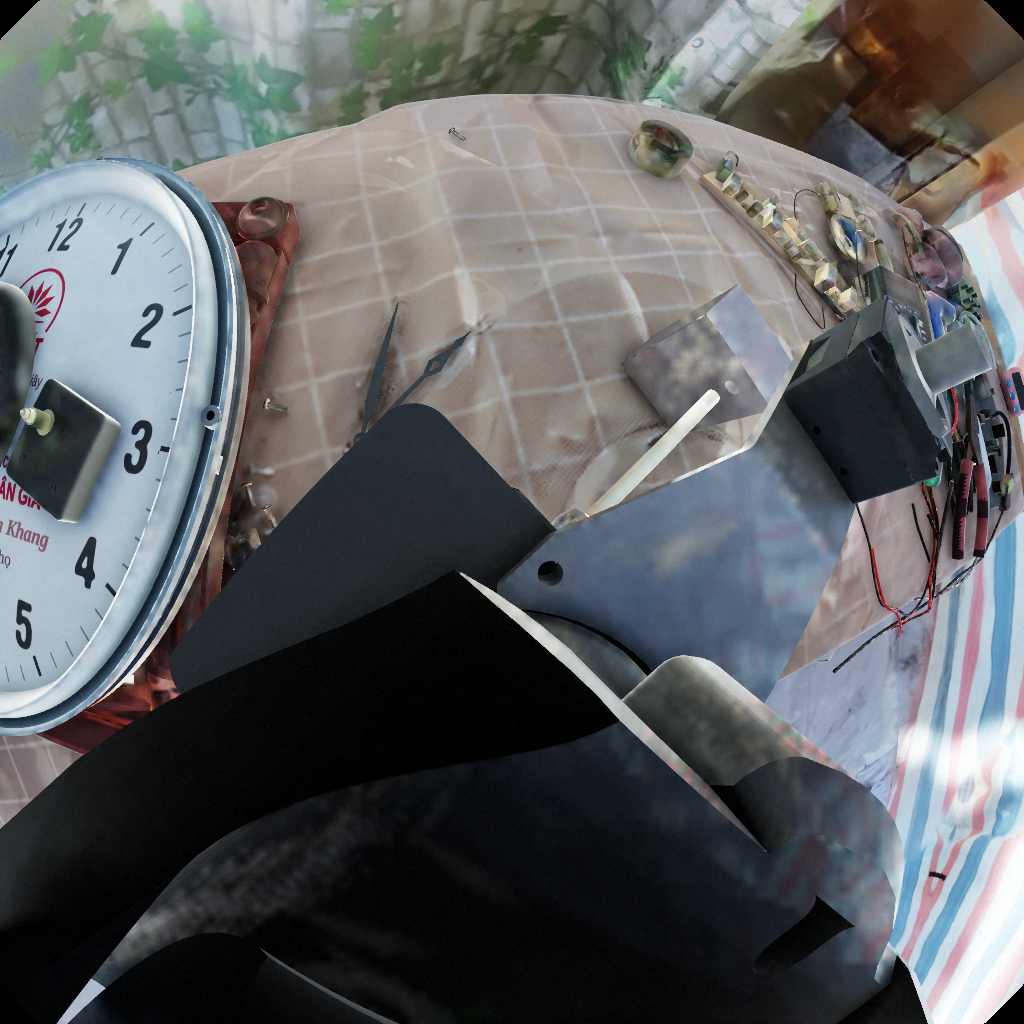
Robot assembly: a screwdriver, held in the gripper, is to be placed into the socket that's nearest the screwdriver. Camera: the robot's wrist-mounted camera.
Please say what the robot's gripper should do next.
Shift the screwdriver 3.6 mm to the right. Then push it straight in.
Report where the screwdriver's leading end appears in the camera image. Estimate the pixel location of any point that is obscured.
[713, 395]
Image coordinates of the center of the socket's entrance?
[731, 387]
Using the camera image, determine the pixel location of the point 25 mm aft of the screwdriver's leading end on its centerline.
[682, 430]
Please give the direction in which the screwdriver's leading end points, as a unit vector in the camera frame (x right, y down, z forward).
[0.70, -0.68, 0.21]
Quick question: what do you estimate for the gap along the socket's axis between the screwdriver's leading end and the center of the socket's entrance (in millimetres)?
10.8
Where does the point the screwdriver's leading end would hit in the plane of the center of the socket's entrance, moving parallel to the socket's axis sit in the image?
[725, 381]
